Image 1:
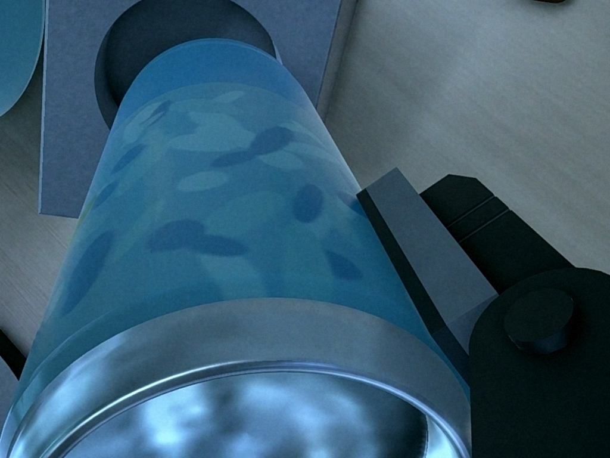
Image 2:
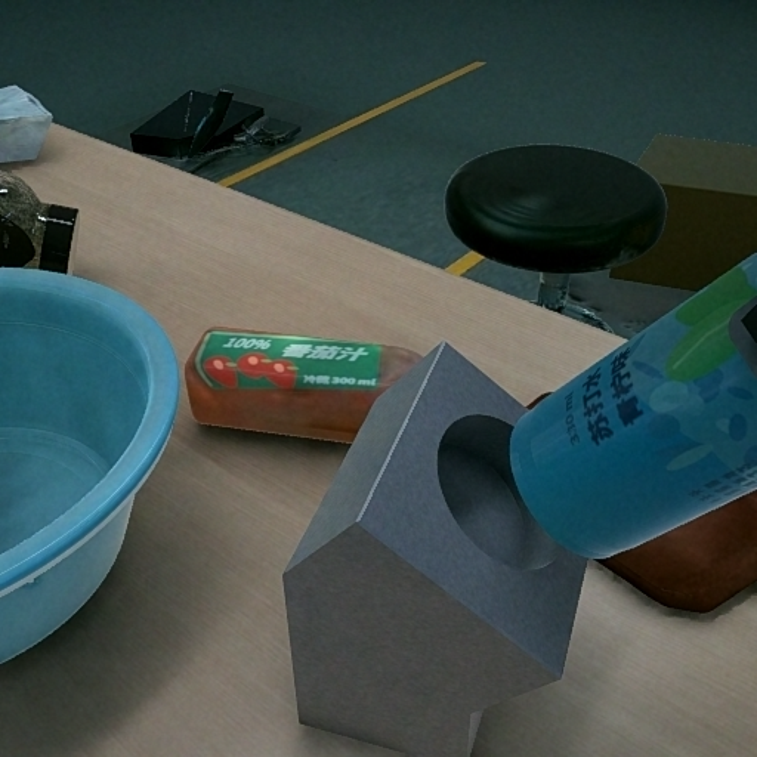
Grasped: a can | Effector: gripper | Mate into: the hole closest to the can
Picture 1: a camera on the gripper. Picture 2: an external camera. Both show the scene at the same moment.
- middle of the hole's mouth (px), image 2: (505,489)

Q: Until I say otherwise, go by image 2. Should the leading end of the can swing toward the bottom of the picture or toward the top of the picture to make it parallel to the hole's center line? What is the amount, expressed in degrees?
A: 0 degrees
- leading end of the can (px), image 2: (571,481)
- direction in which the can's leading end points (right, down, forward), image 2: [-0.55, 0.48, 0.68]
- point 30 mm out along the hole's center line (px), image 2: (567,449)
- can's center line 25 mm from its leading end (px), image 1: (221,170)
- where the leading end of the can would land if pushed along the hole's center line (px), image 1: (216,107)
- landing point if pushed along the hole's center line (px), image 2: (519,512)
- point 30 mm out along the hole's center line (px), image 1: (190,120)
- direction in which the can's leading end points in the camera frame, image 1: [-0.16, -0.47, 0.87]
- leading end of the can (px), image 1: (218,134)

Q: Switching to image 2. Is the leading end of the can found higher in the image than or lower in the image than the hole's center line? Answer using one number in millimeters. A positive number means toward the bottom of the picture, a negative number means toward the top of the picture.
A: 8.9

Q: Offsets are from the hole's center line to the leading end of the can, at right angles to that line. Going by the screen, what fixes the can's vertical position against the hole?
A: Bring it higher
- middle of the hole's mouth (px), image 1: (192,89)
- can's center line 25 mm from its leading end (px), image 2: (631,446)

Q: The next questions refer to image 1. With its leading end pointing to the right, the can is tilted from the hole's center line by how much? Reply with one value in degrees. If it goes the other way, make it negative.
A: -1

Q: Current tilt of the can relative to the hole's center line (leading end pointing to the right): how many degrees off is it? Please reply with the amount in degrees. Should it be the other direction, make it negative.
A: -1
